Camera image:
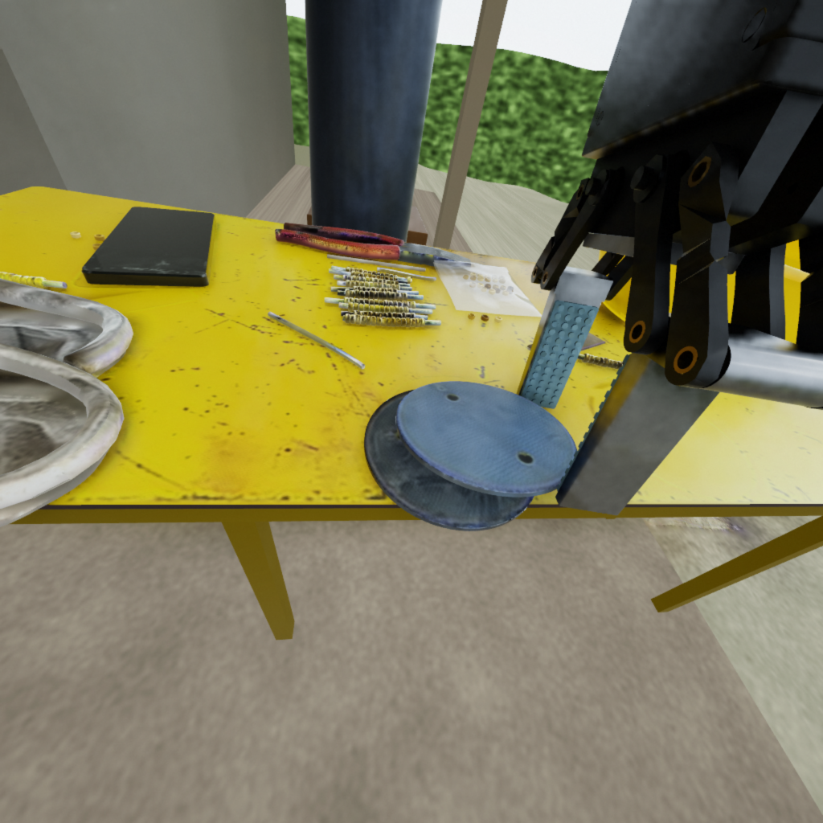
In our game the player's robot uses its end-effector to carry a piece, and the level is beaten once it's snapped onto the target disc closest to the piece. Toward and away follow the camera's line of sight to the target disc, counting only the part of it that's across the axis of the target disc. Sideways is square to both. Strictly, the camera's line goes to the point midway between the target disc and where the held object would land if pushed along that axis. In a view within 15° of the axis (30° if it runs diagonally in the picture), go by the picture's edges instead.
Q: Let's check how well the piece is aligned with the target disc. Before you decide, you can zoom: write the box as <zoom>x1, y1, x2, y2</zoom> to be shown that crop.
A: <zoom>260, 320, 650, 710</zoom>
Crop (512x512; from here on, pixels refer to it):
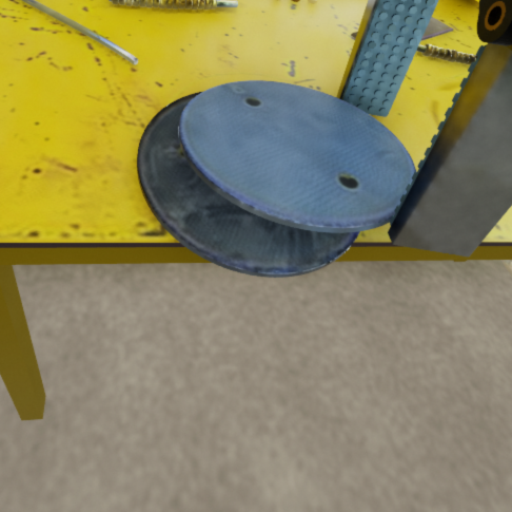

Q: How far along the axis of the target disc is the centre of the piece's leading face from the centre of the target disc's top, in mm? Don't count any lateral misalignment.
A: 9 mm

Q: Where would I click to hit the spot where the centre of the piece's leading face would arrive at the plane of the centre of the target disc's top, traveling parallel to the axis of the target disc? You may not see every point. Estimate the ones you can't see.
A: [286, 158]

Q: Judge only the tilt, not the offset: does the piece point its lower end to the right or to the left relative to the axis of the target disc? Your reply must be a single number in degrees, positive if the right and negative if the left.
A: 6

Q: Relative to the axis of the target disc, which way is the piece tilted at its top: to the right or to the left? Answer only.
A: left

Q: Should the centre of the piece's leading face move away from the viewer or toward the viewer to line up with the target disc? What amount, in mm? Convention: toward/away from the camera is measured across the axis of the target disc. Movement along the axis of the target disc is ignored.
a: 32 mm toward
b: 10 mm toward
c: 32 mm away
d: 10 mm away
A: b

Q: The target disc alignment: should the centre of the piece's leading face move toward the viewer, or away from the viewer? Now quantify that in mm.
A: 10 mm toward

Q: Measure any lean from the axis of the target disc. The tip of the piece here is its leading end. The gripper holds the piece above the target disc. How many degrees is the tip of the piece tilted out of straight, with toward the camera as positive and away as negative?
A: +8°

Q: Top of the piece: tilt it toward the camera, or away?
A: Toward

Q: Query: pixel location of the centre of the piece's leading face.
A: [293, 142]

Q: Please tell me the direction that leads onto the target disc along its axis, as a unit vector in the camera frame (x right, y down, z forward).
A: [-0.17, 0.72, 0.68]

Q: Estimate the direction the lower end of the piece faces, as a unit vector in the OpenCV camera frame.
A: [-0.13, 0.83, 0.55]

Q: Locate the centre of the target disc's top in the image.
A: [253, 163]

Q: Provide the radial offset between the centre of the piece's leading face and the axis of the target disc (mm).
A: 14
